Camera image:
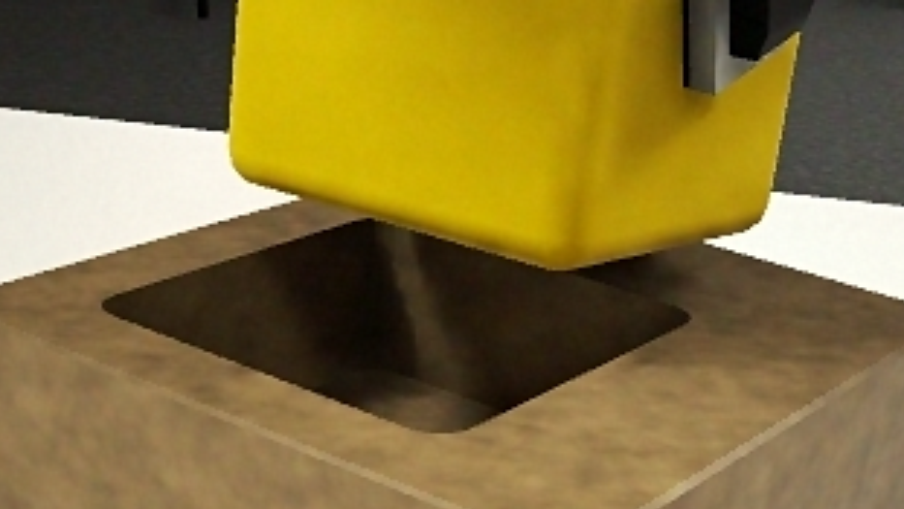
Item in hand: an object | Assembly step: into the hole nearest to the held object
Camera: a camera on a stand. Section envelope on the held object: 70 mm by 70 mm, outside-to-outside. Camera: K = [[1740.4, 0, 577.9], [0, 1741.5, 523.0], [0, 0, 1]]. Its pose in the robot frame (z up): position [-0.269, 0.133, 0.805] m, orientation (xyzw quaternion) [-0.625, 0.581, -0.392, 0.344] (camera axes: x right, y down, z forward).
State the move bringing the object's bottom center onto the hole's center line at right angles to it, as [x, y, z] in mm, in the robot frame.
[-25.0, 13.7, 0.0]
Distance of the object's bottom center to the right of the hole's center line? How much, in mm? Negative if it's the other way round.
15.1
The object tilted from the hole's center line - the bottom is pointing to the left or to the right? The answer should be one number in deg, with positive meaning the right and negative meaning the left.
-3
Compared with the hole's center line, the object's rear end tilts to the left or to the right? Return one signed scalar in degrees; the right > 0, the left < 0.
3
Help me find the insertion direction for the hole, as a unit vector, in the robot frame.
[0.00, 0.00, -1.00]
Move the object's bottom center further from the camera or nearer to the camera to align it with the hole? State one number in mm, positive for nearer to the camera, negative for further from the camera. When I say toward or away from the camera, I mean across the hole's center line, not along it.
24.1
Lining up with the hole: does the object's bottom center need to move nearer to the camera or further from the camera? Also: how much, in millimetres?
Nearer, 24.1 mm
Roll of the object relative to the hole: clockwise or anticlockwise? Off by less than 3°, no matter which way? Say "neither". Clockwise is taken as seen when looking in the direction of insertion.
neither
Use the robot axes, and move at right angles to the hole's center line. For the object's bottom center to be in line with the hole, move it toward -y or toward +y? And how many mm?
+y, 13.7 mm
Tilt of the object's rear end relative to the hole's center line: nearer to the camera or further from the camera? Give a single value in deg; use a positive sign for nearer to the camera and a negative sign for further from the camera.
-6
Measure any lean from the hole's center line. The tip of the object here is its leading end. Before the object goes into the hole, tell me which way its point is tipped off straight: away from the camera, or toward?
Toward
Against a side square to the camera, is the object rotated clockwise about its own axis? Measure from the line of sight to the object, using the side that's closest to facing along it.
Yes
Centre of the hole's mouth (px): [405, 310]
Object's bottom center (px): [503, 210]
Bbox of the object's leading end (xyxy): [229, 158, 757, 279]
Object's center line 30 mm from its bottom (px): [526, 30]
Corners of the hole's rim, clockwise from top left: [83, 304], [378, 213], [705, 315], [443, 441]
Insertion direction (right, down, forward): [-0.09, 0.89, 0.46]
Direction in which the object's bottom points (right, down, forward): [-0.14, 0.92, 0.36]
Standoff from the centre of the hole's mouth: 10.2 mm
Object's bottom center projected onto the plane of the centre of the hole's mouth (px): [499, 267]
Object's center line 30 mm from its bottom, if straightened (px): [516, 32]
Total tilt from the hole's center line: 7°
